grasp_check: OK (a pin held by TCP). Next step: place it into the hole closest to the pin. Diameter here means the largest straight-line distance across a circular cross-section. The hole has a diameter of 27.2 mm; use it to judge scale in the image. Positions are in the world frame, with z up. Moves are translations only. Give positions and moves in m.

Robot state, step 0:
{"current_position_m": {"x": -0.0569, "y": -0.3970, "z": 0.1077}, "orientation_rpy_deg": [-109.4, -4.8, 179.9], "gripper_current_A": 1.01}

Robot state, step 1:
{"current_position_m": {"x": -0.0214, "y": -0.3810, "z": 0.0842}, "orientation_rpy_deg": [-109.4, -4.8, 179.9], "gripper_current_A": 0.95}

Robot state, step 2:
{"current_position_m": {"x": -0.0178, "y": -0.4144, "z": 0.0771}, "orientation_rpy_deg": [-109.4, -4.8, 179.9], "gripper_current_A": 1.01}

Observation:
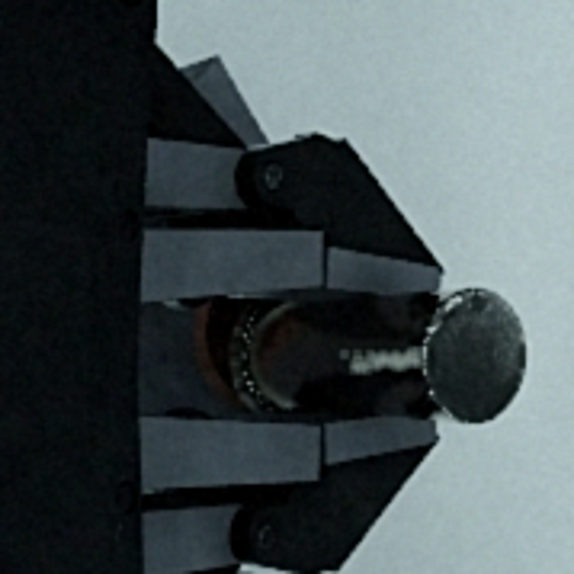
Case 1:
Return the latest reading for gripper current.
1.01 A
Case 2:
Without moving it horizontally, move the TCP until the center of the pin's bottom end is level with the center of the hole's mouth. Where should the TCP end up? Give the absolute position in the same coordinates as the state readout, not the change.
{"x": -0.0178, "y": -0.4144, "z": 0.0735}
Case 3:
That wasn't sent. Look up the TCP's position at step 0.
{"x": -0.0569, "y": -0.3970, "z": 0.1077}
